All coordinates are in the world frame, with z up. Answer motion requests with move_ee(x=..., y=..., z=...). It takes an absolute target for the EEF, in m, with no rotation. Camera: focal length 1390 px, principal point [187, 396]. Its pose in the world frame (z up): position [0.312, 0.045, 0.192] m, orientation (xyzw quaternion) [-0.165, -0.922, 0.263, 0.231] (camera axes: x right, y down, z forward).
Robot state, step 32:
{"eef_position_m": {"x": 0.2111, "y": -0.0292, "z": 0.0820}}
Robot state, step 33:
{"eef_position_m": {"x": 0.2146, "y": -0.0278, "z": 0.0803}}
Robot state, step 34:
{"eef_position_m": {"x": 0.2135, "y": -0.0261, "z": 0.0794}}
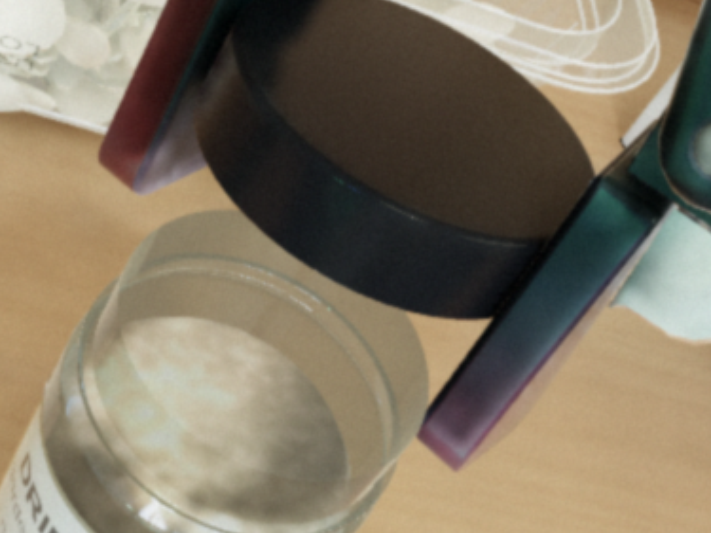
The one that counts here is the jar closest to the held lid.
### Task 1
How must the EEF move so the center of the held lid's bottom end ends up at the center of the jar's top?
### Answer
move_ee(x=0.2291, y=-0.0142, z=0.0706)
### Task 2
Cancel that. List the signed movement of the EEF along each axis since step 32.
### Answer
{"x": 0.0024, "y": 0.0031, "z": -0.0026}
